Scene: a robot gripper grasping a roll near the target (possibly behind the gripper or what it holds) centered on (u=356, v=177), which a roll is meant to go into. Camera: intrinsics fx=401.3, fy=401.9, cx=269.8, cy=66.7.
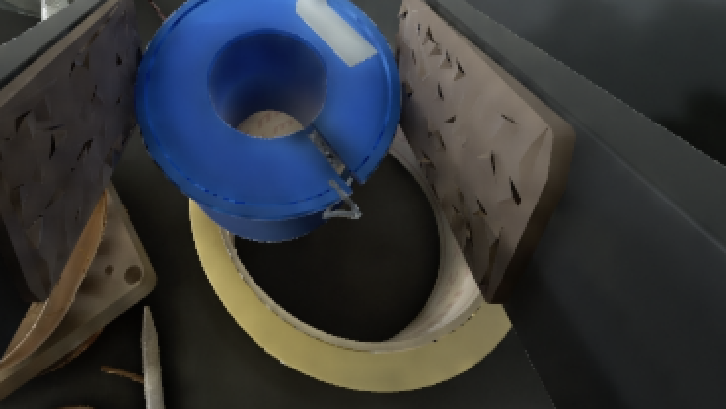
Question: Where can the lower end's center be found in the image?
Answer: (270, 147)

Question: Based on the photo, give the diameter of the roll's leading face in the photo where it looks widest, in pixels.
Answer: 175

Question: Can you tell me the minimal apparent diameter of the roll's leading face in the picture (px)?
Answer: 171

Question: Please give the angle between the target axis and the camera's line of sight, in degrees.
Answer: 23

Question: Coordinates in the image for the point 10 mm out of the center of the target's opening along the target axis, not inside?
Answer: (362, 164)

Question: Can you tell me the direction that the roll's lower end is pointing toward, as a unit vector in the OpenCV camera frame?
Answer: [0.01, 0.47, 0.88]

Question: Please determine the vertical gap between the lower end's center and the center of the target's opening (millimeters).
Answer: 8.1

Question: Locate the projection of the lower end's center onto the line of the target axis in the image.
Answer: (361, 167)

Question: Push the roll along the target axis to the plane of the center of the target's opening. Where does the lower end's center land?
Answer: (270, 158)

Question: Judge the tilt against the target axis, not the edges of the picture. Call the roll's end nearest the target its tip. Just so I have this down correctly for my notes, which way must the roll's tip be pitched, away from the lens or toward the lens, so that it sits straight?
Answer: Toward

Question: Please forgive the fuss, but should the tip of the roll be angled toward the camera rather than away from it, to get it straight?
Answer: Yes

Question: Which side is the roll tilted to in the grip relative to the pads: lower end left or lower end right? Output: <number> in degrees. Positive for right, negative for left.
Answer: 0

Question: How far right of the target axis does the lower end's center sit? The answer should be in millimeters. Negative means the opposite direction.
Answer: -25.8

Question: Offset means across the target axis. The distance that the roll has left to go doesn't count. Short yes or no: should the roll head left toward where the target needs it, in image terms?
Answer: No

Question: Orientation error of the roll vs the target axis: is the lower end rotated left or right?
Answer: left
